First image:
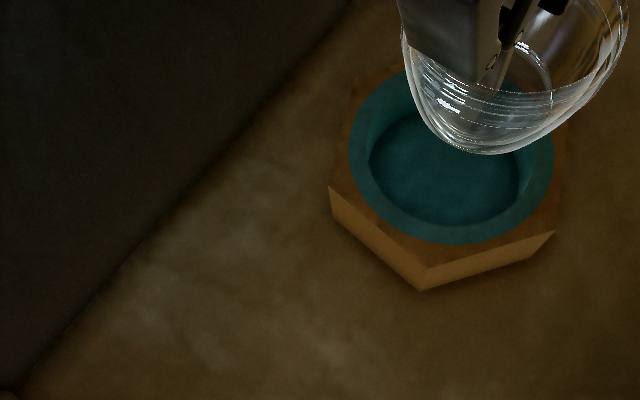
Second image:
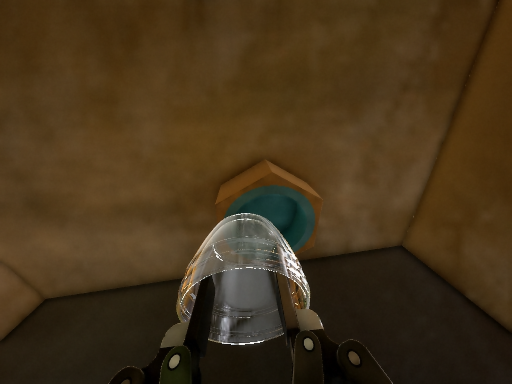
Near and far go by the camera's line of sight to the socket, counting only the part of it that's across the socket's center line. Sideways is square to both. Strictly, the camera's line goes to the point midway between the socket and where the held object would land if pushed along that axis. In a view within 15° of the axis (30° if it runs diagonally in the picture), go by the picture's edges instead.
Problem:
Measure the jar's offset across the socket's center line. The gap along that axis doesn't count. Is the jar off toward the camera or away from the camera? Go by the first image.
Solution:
away from the camera
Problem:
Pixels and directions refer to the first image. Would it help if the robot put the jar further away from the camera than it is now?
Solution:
No
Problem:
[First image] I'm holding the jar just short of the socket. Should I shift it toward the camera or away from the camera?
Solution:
I should shift it toward the camera.
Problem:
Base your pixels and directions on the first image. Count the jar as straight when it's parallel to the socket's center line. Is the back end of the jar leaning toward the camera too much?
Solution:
No
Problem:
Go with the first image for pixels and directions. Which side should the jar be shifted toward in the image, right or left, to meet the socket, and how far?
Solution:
Left, 7.7 mm
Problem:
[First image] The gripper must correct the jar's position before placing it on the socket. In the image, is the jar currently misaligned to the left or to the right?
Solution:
To the right
